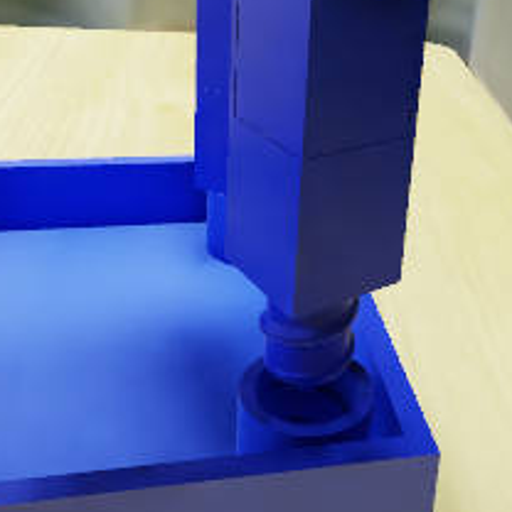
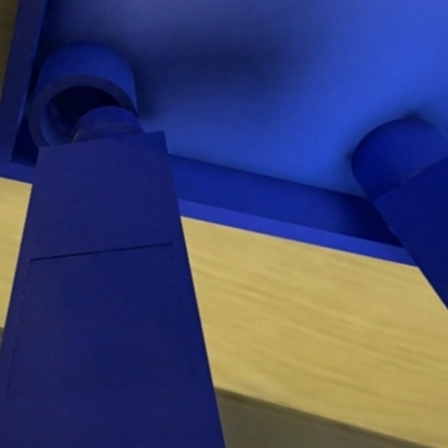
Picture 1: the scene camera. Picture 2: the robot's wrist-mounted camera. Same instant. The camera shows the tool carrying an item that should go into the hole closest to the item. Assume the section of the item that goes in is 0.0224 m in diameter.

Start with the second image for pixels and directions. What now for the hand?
Move the item 0.008 m to the left and 0.003 m nearer to the camera. Then push it straight in.
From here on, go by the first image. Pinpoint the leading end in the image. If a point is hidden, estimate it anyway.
(305, 360)
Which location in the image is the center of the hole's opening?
(307, 387)
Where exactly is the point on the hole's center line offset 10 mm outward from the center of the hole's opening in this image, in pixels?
(309, 351)
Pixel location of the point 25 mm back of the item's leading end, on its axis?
(311, 269)
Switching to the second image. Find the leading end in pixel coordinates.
(109, 135)
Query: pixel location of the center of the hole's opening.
(83, 124)
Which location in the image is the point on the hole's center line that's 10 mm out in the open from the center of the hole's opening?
(81, 142)
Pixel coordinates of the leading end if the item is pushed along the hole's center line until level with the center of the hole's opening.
(109, 132)
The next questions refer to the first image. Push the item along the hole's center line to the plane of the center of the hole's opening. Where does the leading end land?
(305, 366)
